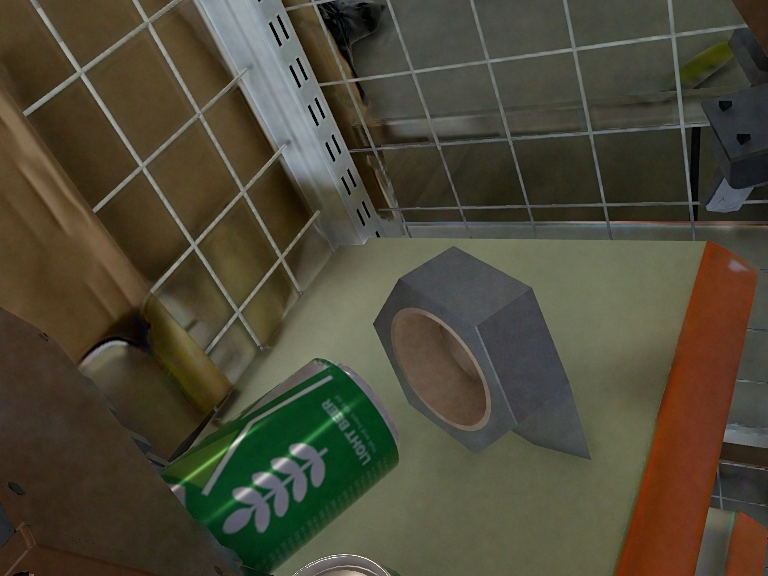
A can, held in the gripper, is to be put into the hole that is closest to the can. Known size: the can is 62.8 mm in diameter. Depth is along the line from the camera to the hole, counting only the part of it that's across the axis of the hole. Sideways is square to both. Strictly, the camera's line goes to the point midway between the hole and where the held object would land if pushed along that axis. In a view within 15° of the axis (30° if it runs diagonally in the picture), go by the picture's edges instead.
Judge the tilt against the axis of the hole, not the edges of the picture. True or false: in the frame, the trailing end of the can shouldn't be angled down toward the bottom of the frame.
True
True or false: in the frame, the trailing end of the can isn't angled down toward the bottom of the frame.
False
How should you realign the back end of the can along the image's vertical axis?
Tilt it up
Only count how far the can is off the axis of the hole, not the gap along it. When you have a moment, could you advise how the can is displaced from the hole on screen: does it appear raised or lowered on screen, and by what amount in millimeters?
Raised, 7 mm
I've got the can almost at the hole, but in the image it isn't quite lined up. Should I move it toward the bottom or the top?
bottom
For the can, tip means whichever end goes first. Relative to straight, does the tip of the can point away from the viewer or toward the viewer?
toward
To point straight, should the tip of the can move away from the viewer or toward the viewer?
away
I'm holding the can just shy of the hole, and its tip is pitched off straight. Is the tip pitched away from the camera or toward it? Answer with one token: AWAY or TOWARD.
TOWARD
